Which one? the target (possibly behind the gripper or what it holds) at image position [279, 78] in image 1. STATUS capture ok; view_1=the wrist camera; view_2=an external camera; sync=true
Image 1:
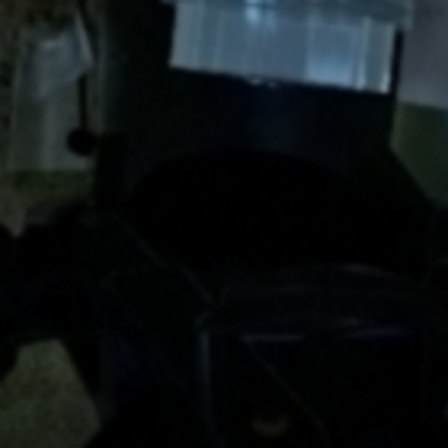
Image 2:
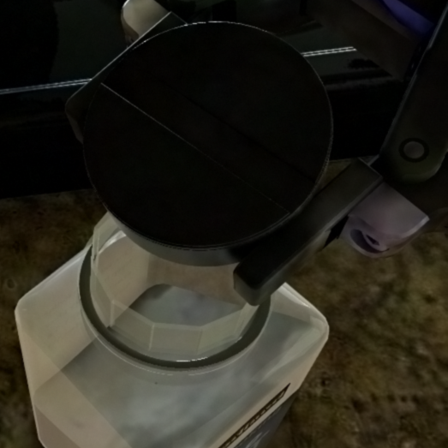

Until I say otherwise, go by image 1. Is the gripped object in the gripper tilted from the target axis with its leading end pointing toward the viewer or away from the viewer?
toward

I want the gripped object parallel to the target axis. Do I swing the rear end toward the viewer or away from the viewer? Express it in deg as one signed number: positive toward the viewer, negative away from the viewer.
22

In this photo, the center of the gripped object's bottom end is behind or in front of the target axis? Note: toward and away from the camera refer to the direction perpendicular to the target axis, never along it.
in front

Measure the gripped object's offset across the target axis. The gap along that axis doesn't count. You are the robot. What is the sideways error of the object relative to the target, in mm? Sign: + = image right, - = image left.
-1.7 mm

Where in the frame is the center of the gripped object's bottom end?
(254, 209)

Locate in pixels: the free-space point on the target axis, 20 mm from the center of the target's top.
(268, 166)

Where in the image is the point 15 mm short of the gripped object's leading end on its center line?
(247, 265)

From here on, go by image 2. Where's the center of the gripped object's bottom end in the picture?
(207, 159)

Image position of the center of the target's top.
(178, 251)

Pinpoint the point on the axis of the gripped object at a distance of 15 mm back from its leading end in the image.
(202, 136)

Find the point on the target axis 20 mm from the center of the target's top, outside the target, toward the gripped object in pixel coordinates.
(186, 209)

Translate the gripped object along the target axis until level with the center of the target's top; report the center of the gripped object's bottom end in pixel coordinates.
(194, 224)

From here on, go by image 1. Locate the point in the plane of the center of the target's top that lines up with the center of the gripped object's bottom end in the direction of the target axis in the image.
(271, 78)
